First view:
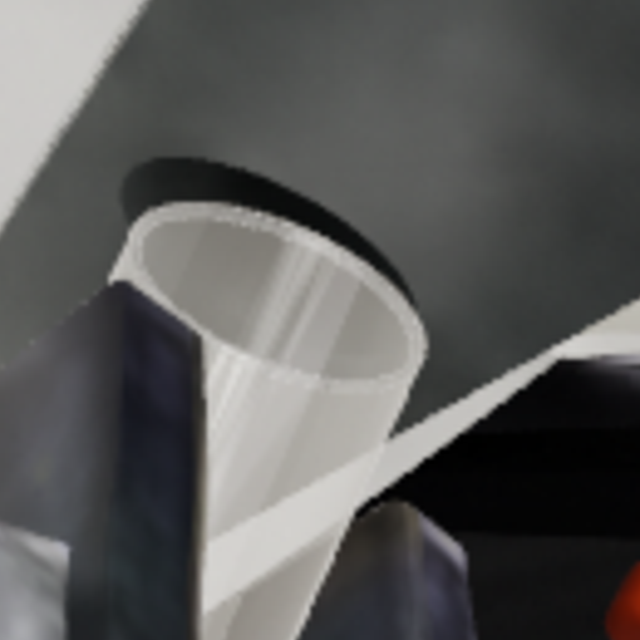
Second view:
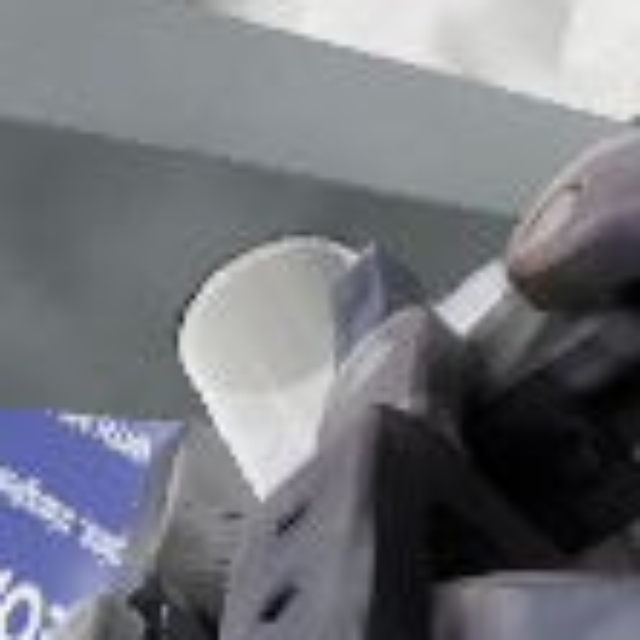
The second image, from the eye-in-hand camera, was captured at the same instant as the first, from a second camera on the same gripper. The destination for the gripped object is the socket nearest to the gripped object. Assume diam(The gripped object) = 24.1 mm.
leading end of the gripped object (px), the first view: (276, 297)
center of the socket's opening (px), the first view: (267, 261)
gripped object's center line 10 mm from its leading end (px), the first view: (226, 408)
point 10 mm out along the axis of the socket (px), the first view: (209, 368)
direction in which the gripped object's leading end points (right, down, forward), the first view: [0.37, -0.84, 0.40]
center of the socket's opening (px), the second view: (275, 317)
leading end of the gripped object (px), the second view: (279, 321)
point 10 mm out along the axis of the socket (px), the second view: (307, 374)
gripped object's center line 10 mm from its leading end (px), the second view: (310, 377)
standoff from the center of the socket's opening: 2.9 mm
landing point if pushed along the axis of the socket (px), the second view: (269, 305)
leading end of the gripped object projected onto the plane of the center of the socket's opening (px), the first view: (292, 266)

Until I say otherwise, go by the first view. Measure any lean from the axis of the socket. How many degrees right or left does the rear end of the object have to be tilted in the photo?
3° left.

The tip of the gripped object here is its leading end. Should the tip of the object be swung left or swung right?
It should be swung right.

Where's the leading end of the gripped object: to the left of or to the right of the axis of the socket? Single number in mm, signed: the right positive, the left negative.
+1.9

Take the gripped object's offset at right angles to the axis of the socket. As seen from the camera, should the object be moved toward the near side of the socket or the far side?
far
